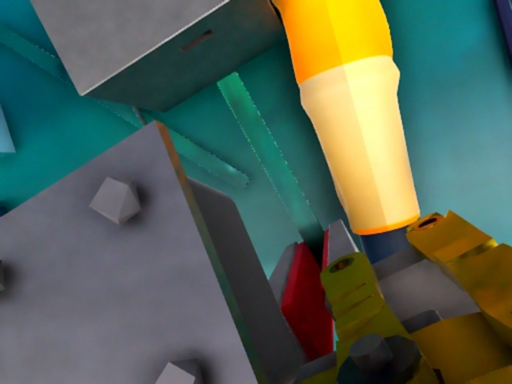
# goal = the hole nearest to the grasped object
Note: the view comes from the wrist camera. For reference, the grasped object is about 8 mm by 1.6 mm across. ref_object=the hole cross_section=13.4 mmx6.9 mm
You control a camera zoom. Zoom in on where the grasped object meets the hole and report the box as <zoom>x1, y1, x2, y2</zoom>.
<zoom>150, 0, 330, 180</zoom>
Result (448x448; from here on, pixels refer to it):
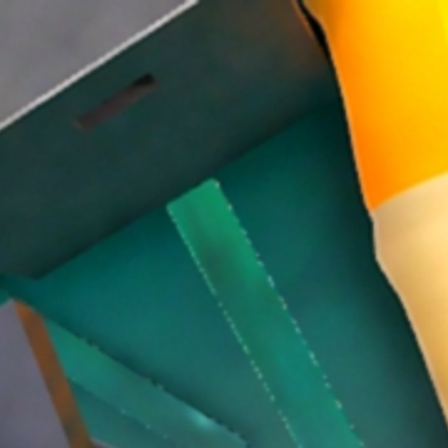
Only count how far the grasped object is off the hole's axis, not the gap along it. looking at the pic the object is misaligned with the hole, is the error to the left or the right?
to the right
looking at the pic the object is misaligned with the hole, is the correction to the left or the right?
to the left
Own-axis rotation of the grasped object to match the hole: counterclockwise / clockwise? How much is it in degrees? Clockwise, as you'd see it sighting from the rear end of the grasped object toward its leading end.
4 deg counterclockwise
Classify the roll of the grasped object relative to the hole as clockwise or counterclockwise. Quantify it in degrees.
4 deg clockwise
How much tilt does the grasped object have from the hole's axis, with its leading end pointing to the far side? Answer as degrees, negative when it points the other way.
0
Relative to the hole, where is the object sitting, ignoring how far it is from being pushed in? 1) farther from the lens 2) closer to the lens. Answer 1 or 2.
1
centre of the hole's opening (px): (116, 103)
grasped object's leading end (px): (190, 192)
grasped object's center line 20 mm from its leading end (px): (257, 313)
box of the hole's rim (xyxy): [69, 72, 162, 133]
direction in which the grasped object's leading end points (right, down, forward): [-0.48, -0.88, 0.02]
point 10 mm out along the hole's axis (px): (149, 165)
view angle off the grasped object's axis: 75 deg
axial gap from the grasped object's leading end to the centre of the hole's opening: 16 mm
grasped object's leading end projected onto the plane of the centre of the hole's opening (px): (139, 96)
